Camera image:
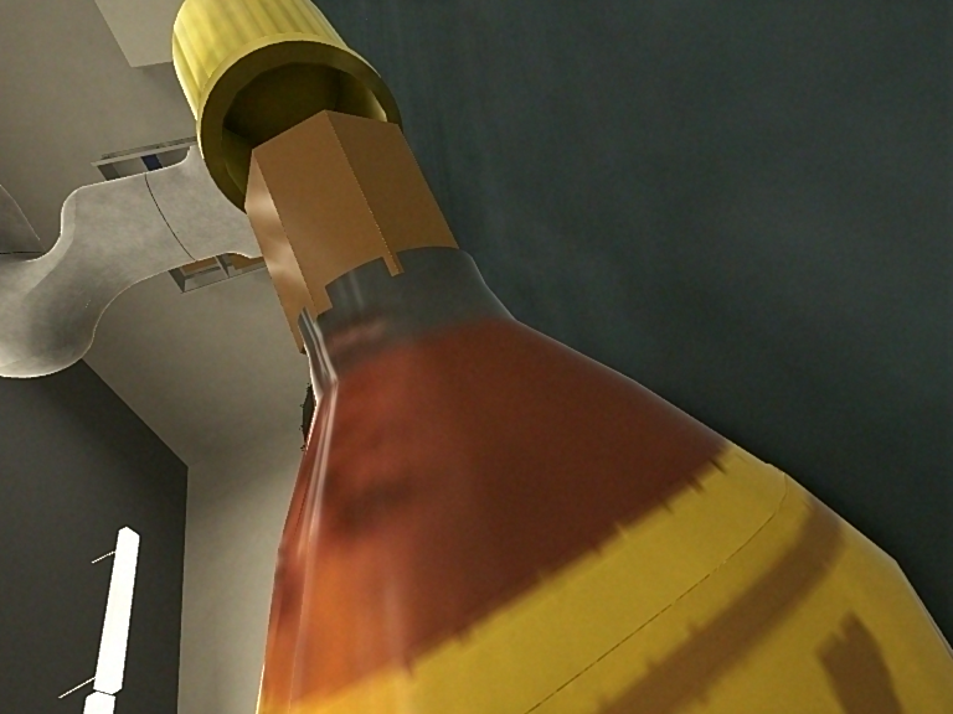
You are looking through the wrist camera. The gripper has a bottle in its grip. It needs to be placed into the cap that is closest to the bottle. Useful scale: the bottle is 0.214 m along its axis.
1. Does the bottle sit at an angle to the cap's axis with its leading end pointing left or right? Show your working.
Leading end at (337, 186)
50 mm back along its center line: (476, 500)
If it were straight, that would be at (512, 483)
The difference has a component of 42.7 px left
At about 8.58 px/mm, that's 42.7 / 8.58 = 5.0 mm
Its tail end leans asin(5.0 / 50) = 6° that way, so its leading end points right
So: Right
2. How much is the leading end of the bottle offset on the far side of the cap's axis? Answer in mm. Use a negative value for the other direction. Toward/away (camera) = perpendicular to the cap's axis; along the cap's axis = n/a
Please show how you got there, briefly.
Leading end at (337, 186), cap at (314, 153)
Gap along the axis ≈ 13.0 mm
Pushed straight in, it lands at (307, 136)
Its miss has a component of 18.7 px closer to the camera
Scale that way ≈ 5.88 px/mm
Offset = 18.7 / 5.88 = 3.2 mm
So: -3.2
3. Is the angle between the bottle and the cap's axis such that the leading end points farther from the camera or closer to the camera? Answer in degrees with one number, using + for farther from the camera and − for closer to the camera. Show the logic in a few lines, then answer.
If it were straight, the bottle would be seen about 40° from end-on
It's seen about 51° from end-on
Its tail end leans 51 - 40 = 11° farther from the camera, so its leading end points closer to the camera
So: -11
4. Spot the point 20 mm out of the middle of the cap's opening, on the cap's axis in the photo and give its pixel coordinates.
(360, 232)
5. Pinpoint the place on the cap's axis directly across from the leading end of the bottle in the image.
(343, 203)
